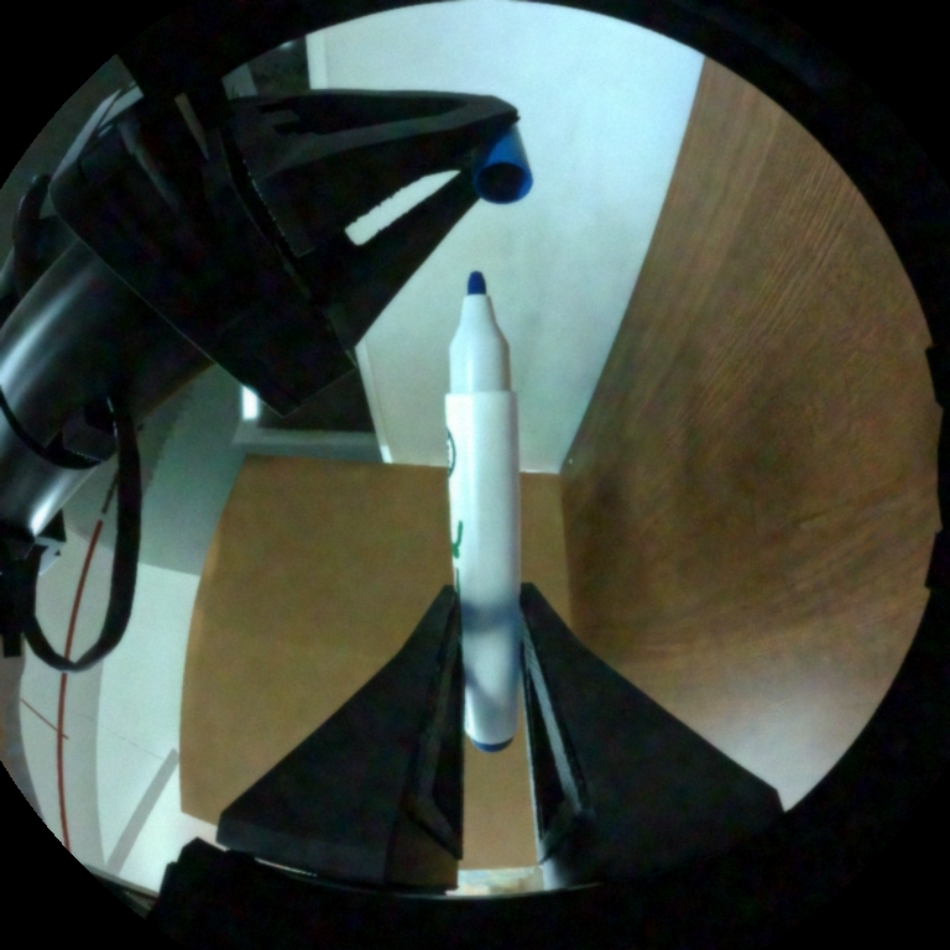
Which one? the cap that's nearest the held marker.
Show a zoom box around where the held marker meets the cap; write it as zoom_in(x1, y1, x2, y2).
zoom_in(340, 100, 680, 440)
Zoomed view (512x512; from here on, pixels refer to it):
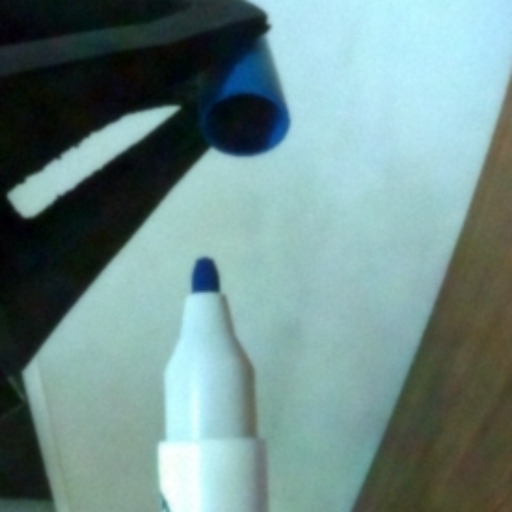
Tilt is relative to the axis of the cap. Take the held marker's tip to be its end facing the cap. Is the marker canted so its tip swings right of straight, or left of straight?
Right
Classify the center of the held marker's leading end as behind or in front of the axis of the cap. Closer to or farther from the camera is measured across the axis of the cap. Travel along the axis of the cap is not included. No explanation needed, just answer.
Behind
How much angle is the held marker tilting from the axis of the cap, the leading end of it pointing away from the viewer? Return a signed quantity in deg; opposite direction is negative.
-22
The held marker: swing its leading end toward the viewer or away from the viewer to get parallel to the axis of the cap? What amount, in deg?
Away, 22°
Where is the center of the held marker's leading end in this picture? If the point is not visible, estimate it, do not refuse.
[204, 256]
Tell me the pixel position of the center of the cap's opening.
[245, 124]
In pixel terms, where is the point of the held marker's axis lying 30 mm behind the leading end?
[212, 457]
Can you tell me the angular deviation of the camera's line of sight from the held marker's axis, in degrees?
70°
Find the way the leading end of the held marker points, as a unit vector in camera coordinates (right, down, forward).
[-0.04, -0.98, -0.18]
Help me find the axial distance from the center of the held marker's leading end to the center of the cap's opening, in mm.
28.3 mm
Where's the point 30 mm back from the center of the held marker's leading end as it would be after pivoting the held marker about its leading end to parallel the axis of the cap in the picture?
[212, 439]
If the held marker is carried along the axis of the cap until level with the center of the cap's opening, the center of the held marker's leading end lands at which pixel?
[199, 144]
